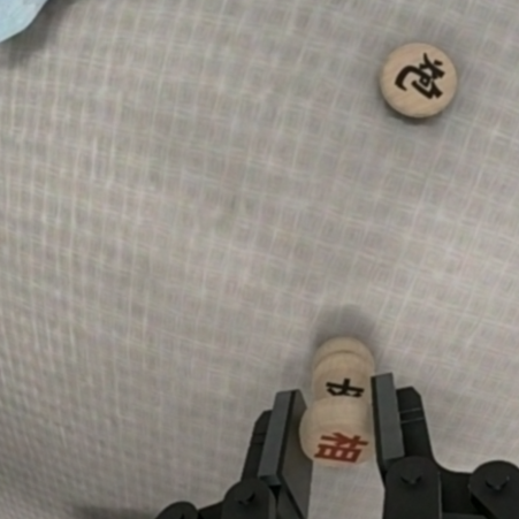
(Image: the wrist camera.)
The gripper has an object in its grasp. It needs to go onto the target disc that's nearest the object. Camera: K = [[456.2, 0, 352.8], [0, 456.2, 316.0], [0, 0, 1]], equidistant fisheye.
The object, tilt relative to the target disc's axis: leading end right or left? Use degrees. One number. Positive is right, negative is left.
-5
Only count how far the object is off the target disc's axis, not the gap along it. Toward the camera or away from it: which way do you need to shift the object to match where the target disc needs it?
Away
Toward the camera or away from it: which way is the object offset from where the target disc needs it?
Toward
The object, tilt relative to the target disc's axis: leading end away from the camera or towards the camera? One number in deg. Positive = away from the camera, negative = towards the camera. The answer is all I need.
-11
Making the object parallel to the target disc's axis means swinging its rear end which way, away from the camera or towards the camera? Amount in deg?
Towards, 11 deg
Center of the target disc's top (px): [343, 393]
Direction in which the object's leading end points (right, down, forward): [-0.04, -0.62, 0.79]
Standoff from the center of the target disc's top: 28 mm
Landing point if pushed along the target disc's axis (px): [344, 369]
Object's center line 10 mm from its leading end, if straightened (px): [338, 440]
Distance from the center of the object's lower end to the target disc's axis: 11 mm
